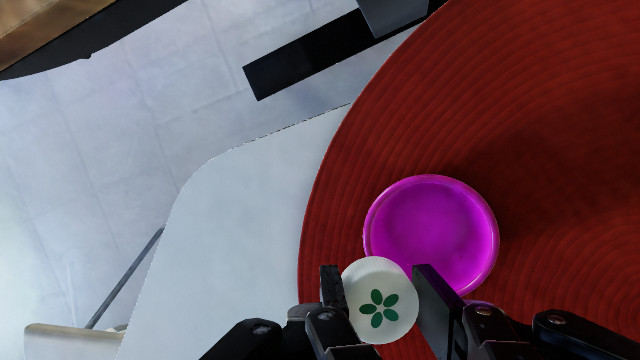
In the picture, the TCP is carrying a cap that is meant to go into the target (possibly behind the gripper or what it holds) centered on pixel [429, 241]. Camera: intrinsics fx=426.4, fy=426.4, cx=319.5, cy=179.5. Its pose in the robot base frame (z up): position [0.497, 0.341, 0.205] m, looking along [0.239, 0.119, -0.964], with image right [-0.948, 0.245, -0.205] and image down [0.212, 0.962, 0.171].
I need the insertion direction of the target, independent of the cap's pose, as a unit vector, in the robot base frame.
[0.00, 0.00, -1.00]
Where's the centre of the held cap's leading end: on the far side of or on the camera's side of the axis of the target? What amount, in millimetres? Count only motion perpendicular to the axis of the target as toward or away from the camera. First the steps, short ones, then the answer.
Leading end at (372, 290), target at (429, 241)
Gap along the axis ≈ 26.0 mm
Pushed straight in, it lands at (377, 267)
Its miss has a component of 30.2 px away from the camera
Scale that way ≈ 2.1 px/mm
Offset = 30.2 / 2.1 = 14.4 mm
=> Far side, 14.4 mm
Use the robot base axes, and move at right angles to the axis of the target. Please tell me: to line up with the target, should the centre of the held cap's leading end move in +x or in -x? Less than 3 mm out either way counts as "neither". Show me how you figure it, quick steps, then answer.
Move right ≈ 22.4 mm, along [-0.96, 0.27, 0.00]
Move away from the camera ≈ -14.4 mm, along [0.27, 0.96, 0.00]
x: 22.4 × -0.96 + -14.4 × 0.27 = -25.4 mm
=> -x
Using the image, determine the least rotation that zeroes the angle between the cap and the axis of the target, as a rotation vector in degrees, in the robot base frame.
[2, 16, 0]
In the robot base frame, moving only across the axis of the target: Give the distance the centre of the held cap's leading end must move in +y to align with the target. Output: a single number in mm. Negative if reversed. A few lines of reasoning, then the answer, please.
Move right ≈ 22.4 mm, along [-0.96, 0.27, 0.00]
Move away from the camera ≈ -14.4 mm, along [0.27, 0.96, 0.00]
y: 22.4 × 0.27 + -14.4 × 0.96 = -7.8 mm
=> -7.8
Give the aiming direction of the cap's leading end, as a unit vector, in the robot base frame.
[0.27, -0.04, -0.96]
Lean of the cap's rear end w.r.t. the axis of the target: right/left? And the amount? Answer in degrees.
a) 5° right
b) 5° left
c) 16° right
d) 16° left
c
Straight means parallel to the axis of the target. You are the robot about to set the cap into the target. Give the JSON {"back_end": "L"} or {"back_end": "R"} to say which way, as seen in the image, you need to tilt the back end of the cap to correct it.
{"back_end": "L"}
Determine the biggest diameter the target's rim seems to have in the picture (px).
124 px
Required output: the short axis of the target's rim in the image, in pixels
114 px
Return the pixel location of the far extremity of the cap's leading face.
(371, 325)
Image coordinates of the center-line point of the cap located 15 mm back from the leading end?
(380, 307)
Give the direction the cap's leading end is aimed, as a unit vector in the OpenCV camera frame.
[-0.07, -0.15, 0.99]
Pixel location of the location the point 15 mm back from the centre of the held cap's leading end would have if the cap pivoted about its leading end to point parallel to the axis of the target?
(368, 307)
